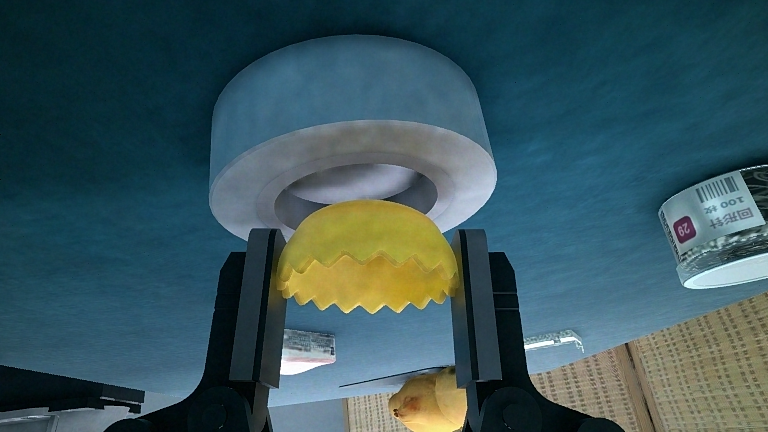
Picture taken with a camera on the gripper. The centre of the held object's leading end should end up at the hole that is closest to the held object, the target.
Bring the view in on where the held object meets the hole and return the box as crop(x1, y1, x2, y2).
crop(200, 70, 510, 380)
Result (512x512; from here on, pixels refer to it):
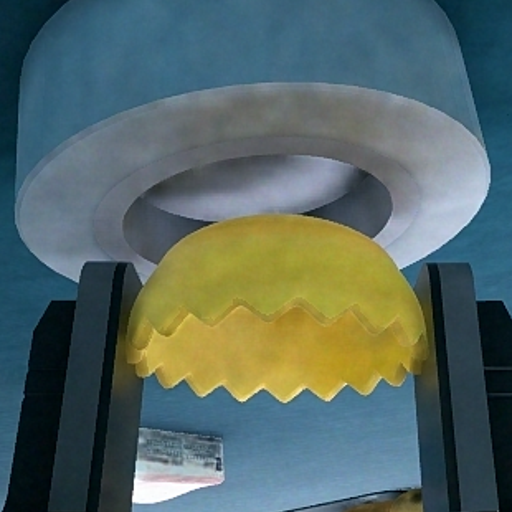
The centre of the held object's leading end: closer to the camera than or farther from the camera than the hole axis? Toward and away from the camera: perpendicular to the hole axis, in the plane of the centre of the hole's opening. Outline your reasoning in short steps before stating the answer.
Leading end at (279, 248), hole at (259, 225)
Gap along the axis ≈ 5.9 mm
Pushed straight in, it lands at (275, 217)
Its miss has a component of 6.5 px closer to the camera
Scale that way ≈ 2.57 px/mm
Offset = 6.5 / 2.57 = 2.5 mm
=> Closer
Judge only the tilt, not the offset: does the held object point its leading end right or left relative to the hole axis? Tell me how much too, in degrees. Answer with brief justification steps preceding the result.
Leading end at (279, 248)
20 mm back along its center line: (277, 364)
If it were straight, that would be at (292, 364)
The difference has a component of 14.6 px left
At about 6.38 px/mm, that's 14.6 / 6.38 = 2.3 mm
Its tail end leans asin(2.3 / 20) = 7° that way, so its leading end points right
=> Right, 7 degrees
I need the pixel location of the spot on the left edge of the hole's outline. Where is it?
(124, 240)
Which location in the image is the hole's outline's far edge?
(266, 276)
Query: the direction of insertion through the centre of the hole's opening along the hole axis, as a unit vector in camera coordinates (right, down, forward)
[-0.12, -0.90, 0.42]
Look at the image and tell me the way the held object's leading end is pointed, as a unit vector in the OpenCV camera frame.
[0.00, -0.91, 0.42]
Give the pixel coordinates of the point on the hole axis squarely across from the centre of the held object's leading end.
(263, 256)
